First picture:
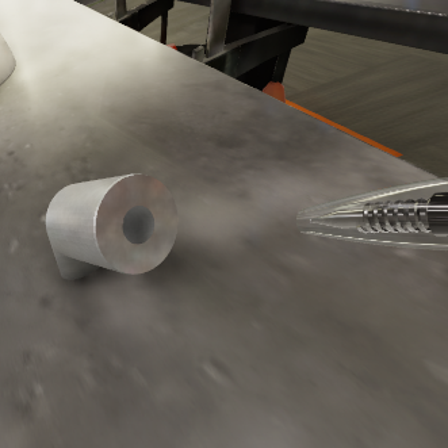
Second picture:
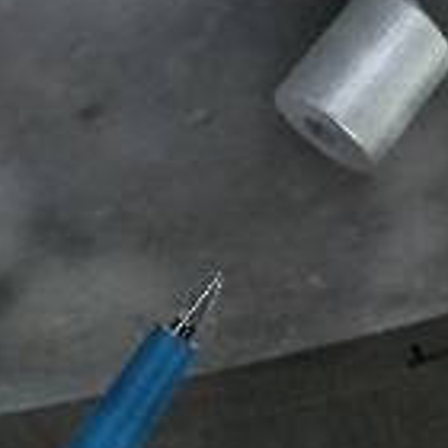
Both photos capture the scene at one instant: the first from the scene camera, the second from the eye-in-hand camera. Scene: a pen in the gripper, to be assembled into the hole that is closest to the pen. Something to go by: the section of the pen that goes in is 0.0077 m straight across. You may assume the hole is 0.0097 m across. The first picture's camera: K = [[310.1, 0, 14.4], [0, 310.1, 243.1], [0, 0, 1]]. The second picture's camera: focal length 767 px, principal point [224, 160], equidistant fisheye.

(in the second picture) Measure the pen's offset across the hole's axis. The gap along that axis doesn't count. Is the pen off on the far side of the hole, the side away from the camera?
No

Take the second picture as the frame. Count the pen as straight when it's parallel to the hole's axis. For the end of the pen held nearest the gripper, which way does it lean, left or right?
right

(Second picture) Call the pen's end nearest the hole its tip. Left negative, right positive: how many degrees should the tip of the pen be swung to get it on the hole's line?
6°

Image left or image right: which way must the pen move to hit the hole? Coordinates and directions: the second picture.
Image left
